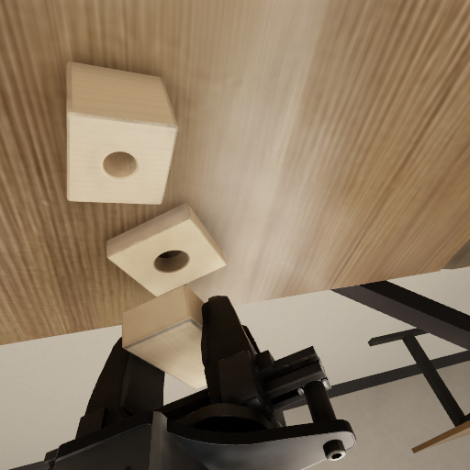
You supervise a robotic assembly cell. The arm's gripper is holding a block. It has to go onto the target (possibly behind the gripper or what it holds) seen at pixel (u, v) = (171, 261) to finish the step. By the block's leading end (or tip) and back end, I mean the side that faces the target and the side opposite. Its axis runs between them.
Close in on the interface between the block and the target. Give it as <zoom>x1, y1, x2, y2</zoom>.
<zoom>10, 150, 280, 420</zoom>
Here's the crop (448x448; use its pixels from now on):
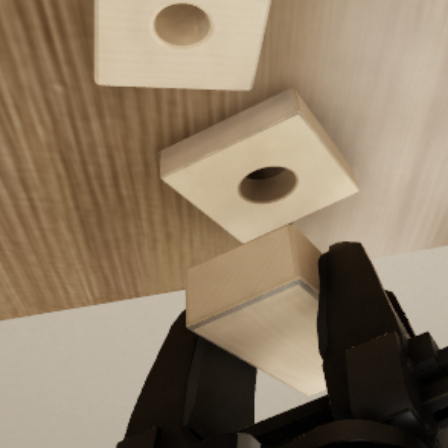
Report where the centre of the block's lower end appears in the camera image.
[295, 293]
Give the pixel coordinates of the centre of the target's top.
[268, 185]
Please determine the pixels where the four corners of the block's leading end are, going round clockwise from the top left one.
[181, 267], [291, 217], [383, 314], [298, 350]
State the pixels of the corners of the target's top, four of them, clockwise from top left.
[157, 178], [300, 110], [361, 191], [242, 245]
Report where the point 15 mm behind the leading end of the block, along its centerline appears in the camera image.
[304, 344]
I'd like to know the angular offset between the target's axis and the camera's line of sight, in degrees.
53.1°
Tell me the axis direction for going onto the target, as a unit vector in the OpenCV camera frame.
[-0.28, -0.74, 0.62]
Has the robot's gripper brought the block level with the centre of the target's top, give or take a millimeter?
no
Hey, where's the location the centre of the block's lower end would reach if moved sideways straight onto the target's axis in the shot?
[290, 285]
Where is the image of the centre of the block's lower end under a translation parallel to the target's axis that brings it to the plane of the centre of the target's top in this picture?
[273, 194]
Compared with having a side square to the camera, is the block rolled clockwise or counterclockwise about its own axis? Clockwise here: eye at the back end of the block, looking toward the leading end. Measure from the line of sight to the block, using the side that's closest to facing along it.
counterclockwise
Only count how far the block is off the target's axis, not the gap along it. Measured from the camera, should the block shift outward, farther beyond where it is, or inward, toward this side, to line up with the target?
Inward
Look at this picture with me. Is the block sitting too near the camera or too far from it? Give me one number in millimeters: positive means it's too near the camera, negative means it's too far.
-5 mm
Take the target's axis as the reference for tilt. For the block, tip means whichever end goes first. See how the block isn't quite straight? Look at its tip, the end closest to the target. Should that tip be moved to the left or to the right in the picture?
Left
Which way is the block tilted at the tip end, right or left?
Right
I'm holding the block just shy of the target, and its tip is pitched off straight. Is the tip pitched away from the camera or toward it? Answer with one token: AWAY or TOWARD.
AWAY
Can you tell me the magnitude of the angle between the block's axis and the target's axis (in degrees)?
4.3°
